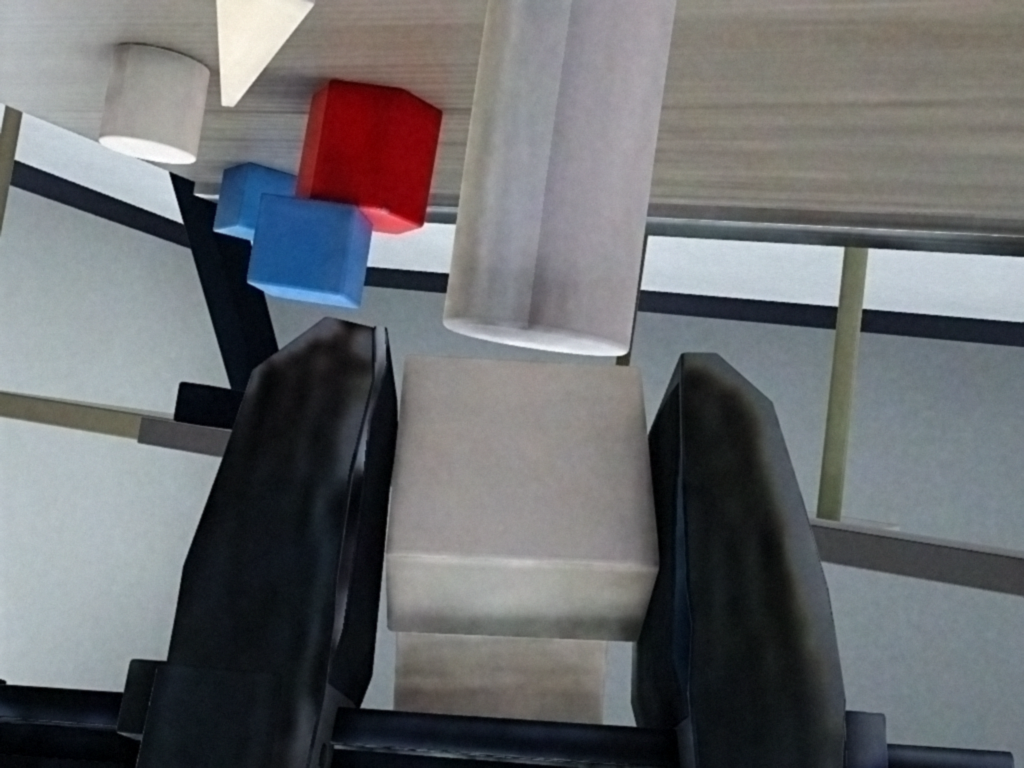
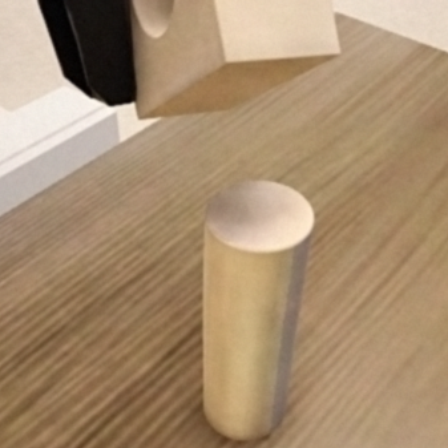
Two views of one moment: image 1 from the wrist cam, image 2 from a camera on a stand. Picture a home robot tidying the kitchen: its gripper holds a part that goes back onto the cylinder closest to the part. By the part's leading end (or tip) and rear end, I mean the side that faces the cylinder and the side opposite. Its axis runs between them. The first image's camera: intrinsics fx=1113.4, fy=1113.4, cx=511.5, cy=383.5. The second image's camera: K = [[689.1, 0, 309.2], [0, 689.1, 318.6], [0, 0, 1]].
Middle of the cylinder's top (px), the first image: [534, 342]
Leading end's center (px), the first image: [506, 512]
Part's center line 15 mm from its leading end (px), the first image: [505, 604]
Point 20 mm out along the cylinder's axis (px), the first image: [515, 467]
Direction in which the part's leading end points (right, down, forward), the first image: [0.01, -0.73, 0.69]
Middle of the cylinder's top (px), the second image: [260, 212]
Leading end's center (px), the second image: [228, 91]
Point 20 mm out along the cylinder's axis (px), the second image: [264, 148]
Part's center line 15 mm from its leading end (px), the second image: [216, 29]
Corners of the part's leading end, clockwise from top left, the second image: [137, 120], [226, 63], [342, 54], [229, 110]
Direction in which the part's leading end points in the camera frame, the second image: [0.18, 0.97, 0.17]
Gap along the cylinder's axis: 26.2 mm
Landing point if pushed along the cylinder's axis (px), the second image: [226, 176]
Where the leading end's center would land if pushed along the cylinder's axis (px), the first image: [534, 329]
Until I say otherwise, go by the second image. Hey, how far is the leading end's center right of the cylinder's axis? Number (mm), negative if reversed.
-9.7
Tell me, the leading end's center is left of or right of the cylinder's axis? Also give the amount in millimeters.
9.7 mm left
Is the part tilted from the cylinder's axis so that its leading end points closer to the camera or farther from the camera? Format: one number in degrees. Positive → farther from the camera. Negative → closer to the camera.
-38
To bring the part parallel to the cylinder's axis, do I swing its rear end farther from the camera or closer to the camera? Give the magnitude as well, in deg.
38 deg closer
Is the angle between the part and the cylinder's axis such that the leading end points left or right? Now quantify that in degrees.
14 deg right
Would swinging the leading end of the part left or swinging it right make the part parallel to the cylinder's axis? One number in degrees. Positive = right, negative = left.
-14
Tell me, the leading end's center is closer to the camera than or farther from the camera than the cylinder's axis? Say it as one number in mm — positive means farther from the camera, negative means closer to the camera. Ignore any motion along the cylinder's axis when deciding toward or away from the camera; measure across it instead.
15.0
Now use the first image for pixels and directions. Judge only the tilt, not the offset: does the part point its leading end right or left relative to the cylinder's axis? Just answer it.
Left
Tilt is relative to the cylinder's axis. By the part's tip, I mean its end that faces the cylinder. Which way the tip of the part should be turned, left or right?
It should be turned to the right.
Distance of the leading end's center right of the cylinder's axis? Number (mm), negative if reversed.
-0.4
